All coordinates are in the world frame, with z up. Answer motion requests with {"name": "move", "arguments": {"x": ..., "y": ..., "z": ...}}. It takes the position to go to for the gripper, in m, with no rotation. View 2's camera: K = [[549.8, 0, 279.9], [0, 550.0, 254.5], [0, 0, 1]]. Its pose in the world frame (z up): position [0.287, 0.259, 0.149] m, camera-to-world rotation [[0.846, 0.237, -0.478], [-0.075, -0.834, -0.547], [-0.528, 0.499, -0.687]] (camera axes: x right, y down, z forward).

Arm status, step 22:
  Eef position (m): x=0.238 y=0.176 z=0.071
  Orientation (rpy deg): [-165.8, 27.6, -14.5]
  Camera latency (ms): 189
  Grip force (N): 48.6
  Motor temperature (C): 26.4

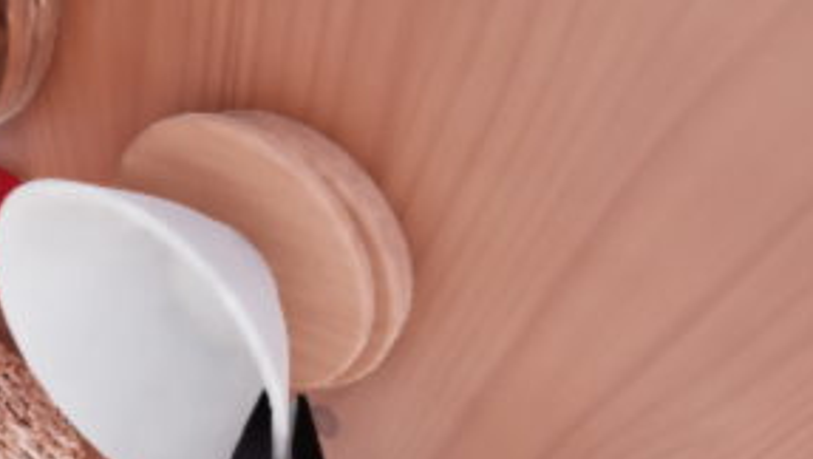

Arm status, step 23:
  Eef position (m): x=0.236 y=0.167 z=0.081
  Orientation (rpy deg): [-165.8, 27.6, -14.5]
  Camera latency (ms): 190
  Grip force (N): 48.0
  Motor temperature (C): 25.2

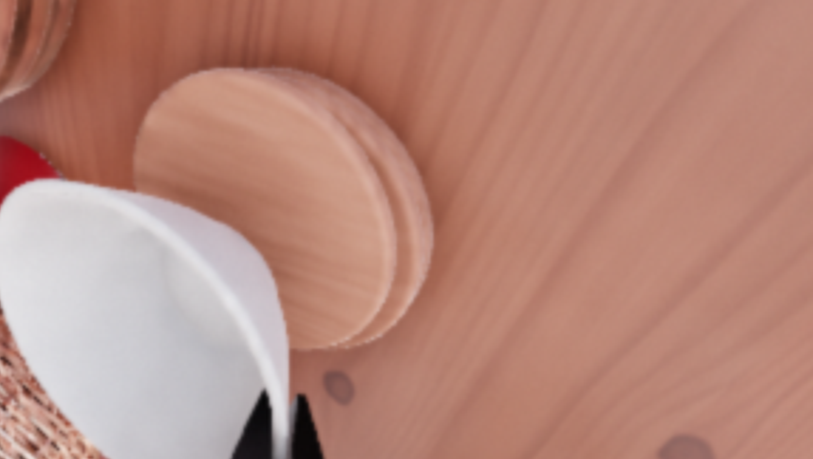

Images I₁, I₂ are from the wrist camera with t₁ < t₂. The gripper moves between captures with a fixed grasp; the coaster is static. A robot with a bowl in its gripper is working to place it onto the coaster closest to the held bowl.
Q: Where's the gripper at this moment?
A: x=0.236 y=0.167 z=0.081
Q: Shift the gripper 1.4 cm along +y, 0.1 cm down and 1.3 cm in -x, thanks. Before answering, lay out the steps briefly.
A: Now at x=0.236 y=0.167 z=0.081
Move by x=-0.013 y=0.014 z=-0.001
x: 0.236 - 0.013 = 0.223
y: 0.167 + 0.014 = 0.181
z: 0.081 - 0.001 = 0.080
Answer: {"name": "move", "arguments": {"x": 0.223, "y": 0.181, "z": 0.080}}
